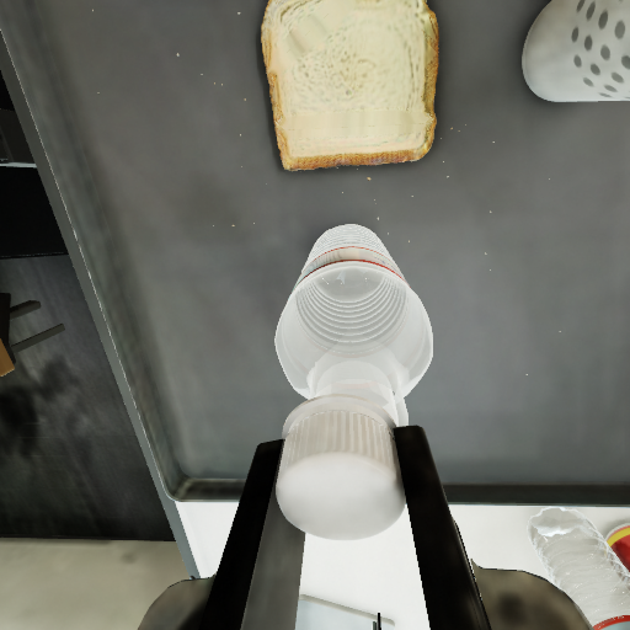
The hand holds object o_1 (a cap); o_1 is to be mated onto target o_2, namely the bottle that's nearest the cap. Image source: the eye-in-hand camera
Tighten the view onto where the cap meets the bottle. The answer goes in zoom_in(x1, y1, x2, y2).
zoom_in(230, 320, 450, 540)
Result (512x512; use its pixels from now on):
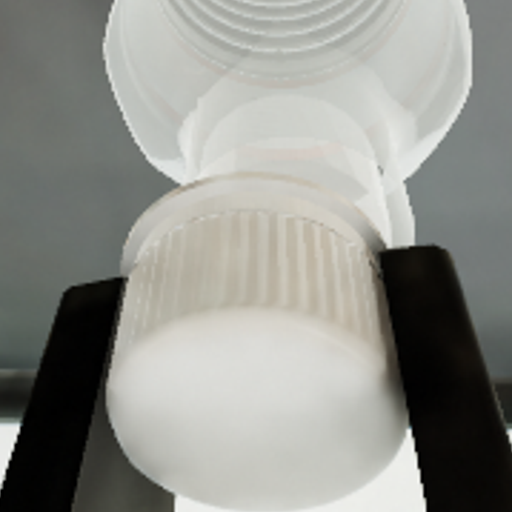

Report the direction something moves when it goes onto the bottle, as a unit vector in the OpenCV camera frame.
[0.09, -0.38, 0.92]

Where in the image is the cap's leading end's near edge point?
[254, 167]

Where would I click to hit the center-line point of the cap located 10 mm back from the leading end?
[255, 360]

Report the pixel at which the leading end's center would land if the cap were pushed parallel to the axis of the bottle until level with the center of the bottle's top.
[256, 227]

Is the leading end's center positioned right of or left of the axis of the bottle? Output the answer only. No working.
left

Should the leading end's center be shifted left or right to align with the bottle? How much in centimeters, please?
0.36 cm right

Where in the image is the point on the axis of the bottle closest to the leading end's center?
[291, 290]

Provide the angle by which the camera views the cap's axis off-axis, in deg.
47

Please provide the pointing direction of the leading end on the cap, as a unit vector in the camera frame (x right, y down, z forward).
[0.07, -0.44, 0.90]

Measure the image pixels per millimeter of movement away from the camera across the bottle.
7.2

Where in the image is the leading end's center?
[255, 274]

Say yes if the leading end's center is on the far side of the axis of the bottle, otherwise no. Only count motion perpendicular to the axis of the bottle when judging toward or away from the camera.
no

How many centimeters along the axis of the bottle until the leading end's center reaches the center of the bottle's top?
0.72 cm

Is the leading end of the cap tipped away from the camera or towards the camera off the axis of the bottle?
towards

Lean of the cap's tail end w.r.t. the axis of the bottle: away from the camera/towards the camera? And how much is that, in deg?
4 degrees away
